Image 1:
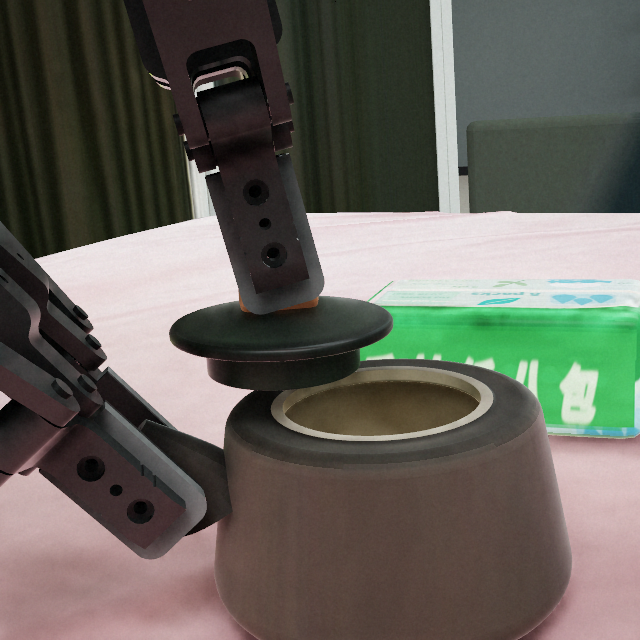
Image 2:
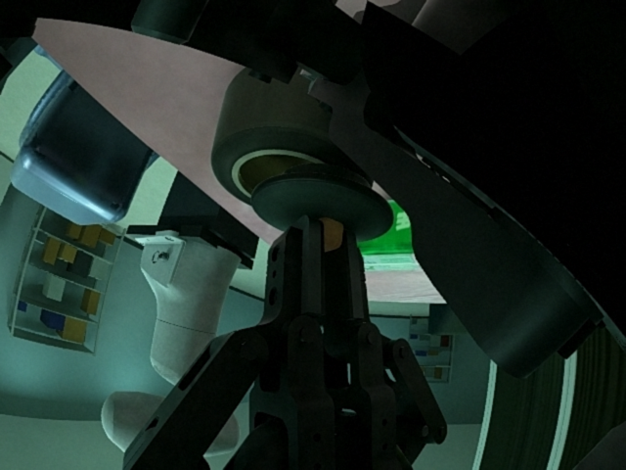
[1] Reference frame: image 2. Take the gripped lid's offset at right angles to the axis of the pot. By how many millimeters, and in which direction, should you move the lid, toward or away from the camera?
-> 19.1 mm away from the camera

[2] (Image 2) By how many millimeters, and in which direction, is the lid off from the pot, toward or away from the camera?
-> 19.1 mm toward the camera

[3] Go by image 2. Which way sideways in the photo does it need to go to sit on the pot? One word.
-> left

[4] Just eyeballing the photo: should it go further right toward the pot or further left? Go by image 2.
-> It should go further left.

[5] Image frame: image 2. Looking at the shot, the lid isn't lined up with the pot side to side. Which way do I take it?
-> Left

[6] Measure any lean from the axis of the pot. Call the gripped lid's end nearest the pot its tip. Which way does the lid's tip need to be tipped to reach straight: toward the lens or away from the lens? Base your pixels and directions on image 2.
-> Away from the lens, by 1.6°.
